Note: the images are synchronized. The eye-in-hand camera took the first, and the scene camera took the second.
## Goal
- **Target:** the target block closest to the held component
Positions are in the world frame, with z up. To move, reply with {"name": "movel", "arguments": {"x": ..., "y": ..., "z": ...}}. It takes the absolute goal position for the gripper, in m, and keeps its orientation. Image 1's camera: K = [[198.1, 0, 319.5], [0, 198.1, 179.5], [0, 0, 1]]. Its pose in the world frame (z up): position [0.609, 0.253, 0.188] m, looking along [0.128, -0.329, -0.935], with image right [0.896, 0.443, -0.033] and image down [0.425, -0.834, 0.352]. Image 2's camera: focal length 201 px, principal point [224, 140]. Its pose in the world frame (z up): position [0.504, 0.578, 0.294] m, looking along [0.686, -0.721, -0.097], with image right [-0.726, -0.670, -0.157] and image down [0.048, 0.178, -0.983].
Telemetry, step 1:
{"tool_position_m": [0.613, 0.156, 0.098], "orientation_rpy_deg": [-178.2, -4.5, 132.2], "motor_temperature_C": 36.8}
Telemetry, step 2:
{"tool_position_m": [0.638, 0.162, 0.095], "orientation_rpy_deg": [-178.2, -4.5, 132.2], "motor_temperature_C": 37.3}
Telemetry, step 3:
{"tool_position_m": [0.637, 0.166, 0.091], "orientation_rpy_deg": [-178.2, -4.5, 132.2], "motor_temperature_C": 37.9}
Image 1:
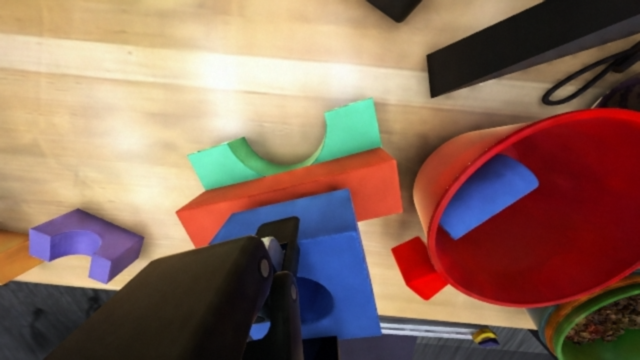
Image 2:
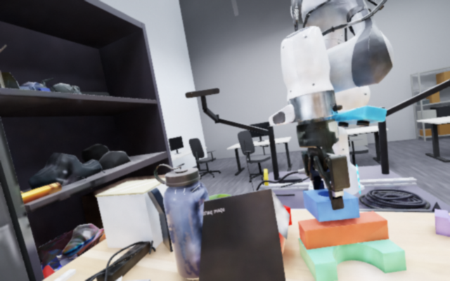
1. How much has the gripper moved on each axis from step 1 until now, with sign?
[0.024, 0.010, -0.007]
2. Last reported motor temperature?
37.9 C
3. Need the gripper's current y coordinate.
0.166 m
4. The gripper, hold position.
{"name": "movel", "arguments": {"x": 0.637, "y": 0.166, "z": 0.091}}
